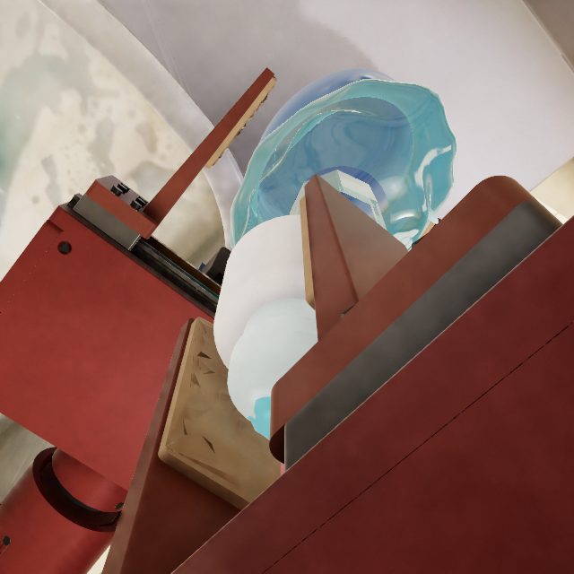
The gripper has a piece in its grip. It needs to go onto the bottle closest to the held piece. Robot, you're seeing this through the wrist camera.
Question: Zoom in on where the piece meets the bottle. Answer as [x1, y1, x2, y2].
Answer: [170, 90, 520, 440]
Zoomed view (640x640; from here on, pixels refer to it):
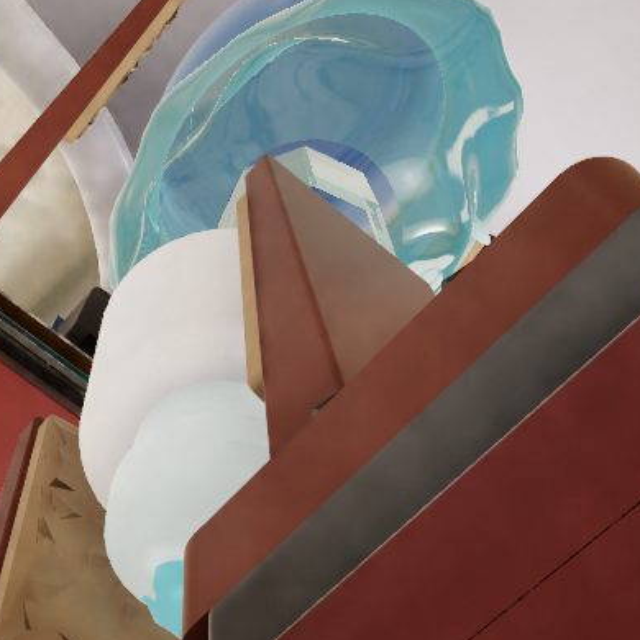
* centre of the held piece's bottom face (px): (232, 353)
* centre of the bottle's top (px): (308, 266)
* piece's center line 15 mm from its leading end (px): (232, 420)
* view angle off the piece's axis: 27°
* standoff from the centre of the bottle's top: 28 mm
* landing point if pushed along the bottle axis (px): (233, 278)
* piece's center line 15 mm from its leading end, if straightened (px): (231, 408)
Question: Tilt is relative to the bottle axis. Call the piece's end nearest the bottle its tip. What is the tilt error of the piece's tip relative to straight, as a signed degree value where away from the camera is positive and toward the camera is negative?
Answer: -5°
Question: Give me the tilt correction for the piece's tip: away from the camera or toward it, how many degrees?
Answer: Away from the camera, 5°
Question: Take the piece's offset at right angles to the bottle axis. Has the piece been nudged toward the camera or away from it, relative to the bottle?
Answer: Away from it
